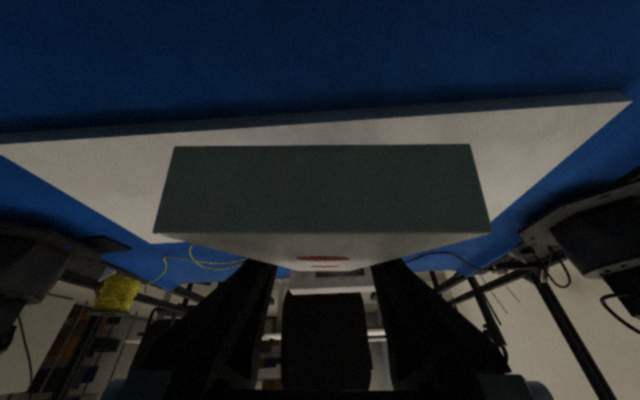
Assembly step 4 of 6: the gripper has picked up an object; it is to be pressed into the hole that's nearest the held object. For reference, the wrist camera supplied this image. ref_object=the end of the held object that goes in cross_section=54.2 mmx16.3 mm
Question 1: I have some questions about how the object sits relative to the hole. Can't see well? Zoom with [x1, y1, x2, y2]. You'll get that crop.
[240, 90, 470, 320]
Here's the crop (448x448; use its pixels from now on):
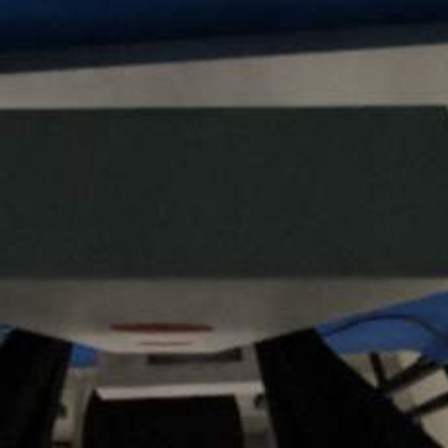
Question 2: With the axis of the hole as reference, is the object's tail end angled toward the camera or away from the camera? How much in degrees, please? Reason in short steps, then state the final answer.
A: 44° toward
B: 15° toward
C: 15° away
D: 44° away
Leading end at (163,337)
50 mm back along its center line: (163,331)
If it were straight, that would be at (161,302)
The difference has a component of 27.6 px toward the camera
At about 2.08 px/mm, that's 27.6 / 2.08 = 13.3 mm
Its tail end leans asin(13.3 / 50) = 15° that way, so its leading end points away from the camera
=> B
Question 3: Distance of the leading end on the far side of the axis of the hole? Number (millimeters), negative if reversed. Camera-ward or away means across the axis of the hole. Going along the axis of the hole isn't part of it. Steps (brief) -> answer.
Leading end at (163,337), hole at (193,346)
Gap along the axis ≈ 26.5 mm
Pushed straight in, it lands at (164,352)
Its miss has a component of 7.4 px toward the camera
Scale that way ≈ 1.63 px/mm
Offset = 7.4 / 1.63 = 4.5 mm
=> -4.5
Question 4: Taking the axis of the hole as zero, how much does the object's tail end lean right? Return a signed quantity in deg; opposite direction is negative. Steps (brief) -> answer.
Leading end at (163,337)
50 mm back along its center line: (163,331)
If it were straight, that would be at (161,302)
The difference has a component of 3.1 px right
At about 2.17 px/mm, that's 3.1 / 2.17 = 1.4 mm
Its tail end leans asin(1.4 / 50) = 2° that way, so its leading end points left
=> 2
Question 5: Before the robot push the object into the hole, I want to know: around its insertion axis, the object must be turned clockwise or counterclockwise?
Counterclockwise
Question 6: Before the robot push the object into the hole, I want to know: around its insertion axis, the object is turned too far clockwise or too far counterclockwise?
Too far clockwise
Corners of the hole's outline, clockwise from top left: (145,332), (238,328), (243,360), (146,365)
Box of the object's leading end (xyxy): [115, 323, 212, 353]
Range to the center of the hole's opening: 28.0 cm
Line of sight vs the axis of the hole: 18°
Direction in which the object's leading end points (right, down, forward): [0.02, 0.33, 0.94]
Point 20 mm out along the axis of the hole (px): (194,335)
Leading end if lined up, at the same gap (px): (194,331)
